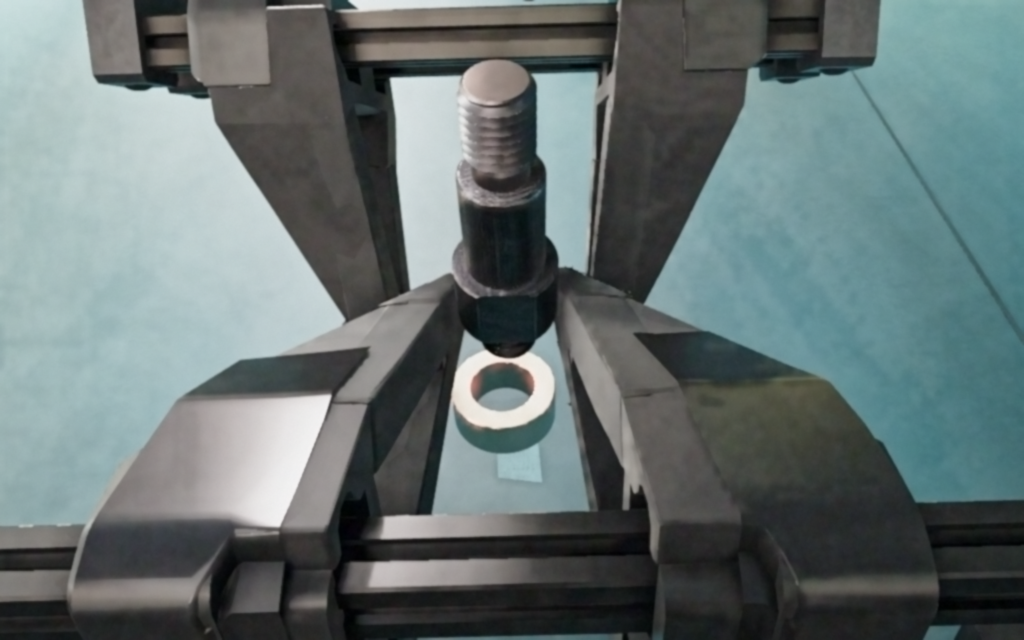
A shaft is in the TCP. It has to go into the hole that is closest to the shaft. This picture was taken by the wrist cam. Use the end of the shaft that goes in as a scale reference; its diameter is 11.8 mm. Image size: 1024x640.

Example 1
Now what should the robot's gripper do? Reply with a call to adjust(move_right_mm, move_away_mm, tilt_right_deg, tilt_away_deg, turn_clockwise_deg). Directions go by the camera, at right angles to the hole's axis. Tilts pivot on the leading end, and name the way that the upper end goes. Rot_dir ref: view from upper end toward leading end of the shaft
adjust(-2.0, 5.5, -1, 9, 0)
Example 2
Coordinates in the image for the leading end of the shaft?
(508, 339)
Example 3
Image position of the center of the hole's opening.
(502, 386)
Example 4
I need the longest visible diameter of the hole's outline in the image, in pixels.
64 px
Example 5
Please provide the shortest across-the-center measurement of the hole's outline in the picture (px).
49 px
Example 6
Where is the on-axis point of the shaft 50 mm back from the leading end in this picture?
(499, 165)
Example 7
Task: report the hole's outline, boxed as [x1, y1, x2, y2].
[470, 361, 534, 411]
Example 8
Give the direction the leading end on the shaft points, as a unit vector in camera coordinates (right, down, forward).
[0.02, 0.58, 0.81]
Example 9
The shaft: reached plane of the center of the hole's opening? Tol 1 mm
no
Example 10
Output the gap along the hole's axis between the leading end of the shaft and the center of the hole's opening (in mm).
21.7 mm
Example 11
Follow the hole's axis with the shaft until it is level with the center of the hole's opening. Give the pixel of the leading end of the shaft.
(512, 403)
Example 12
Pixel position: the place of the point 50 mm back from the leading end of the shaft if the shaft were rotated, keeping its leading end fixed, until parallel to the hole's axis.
(492, 135)
